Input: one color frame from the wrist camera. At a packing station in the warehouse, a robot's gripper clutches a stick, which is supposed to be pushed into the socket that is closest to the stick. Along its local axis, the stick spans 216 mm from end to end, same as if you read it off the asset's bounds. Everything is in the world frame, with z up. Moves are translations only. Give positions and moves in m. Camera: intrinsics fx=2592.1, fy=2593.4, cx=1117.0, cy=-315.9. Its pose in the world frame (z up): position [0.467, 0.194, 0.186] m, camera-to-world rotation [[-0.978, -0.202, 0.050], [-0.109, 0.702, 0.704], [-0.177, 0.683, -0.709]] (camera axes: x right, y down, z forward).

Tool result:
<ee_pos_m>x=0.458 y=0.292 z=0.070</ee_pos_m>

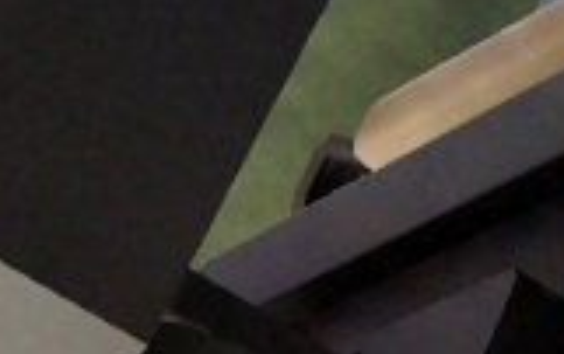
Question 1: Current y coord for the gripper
0.292
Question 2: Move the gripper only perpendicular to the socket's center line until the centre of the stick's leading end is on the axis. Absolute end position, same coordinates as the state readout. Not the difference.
x=0.457 y=0.293 z=0.074
